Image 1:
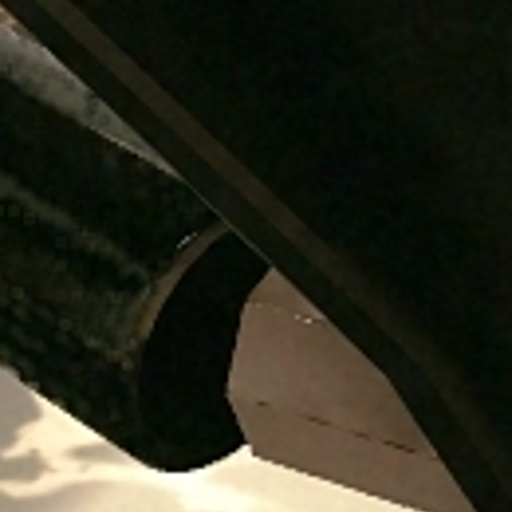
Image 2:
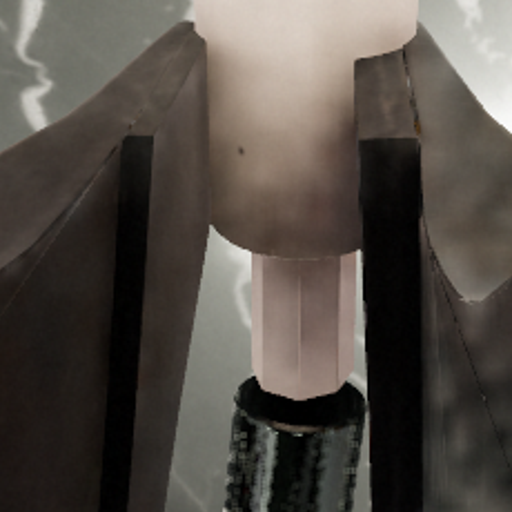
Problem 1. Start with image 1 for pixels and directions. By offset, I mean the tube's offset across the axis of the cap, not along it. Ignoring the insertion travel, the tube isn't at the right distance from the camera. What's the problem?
It's too close to the camera.
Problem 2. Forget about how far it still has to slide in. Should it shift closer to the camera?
No
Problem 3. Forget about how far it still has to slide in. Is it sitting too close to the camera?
Yes
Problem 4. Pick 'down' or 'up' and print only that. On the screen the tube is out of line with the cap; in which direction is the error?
up
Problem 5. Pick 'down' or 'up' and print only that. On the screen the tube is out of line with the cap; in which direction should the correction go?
down
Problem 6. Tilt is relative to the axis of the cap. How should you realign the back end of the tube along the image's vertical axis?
Tilt it down
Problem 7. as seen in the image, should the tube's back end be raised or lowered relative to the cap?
it should be lowered.
